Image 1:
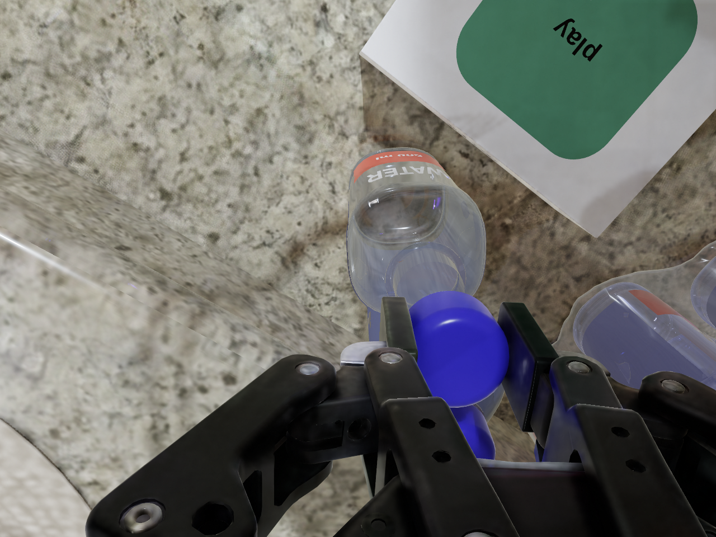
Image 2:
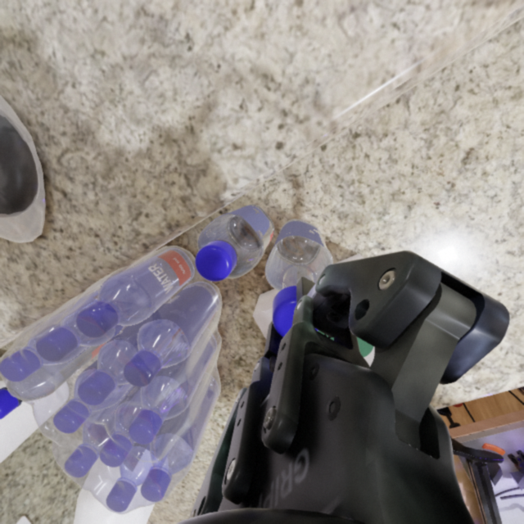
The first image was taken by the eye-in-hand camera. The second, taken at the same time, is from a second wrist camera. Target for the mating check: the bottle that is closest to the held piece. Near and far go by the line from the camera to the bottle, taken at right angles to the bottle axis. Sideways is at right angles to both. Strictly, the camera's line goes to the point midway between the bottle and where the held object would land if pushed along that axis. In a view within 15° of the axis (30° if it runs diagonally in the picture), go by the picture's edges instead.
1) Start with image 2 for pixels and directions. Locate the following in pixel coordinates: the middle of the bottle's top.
(298, 287)
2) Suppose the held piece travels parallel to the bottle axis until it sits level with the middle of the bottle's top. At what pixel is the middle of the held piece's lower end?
(295, 287)
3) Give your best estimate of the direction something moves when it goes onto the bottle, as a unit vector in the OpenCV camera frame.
[0.14, -0.30, 0.94]
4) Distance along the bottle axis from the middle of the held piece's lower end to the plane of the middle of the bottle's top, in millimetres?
31.0 mm
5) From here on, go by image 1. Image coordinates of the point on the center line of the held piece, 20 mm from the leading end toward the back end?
(458, 363)
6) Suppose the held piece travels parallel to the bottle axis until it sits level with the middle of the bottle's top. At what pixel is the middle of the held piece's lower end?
(433, 298)
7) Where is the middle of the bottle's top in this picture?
(430, 294)
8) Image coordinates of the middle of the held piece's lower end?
(446, 337)
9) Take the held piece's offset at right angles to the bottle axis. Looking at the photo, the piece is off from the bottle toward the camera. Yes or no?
No
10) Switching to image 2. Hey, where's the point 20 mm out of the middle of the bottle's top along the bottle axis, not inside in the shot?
(297, 298)
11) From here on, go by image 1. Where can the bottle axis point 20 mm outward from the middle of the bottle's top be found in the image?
(438, 317)
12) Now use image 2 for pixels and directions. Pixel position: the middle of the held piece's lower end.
(295, 306)
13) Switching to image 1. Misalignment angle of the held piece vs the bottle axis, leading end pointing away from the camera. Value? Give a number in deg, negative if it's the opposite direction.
5.5
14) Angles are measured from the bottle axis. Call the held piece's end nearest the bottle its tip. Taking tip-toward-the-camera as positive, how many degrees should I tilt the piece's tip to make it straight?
5.5 degrees
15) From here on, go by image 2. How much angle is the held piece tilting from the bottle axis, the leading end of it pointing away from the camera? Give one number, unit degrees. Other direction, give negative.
-2.4
